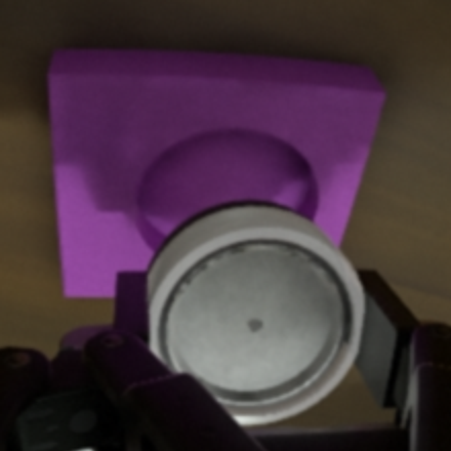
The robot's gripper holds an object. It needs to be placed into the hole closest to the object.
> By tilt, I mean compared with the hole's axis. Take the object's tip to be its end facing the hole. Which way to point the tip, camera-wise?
Toward the camera.
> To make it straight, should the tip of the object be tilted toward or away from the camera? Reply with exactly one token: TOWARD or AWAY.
TOWARD
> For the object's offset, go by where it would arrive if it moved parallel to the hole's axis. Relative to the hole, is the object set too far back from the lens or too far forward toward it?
Too far back from the lens, 2.6 mm.
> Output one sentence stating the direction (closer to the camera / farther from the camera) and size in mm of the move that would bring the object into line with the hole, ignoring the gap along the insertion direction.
Move it 2.6 mm closer to the camera.
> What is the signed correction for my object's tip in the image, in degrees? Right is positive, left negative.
5°
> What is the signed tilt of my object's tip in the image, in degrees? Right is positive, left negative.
-5°
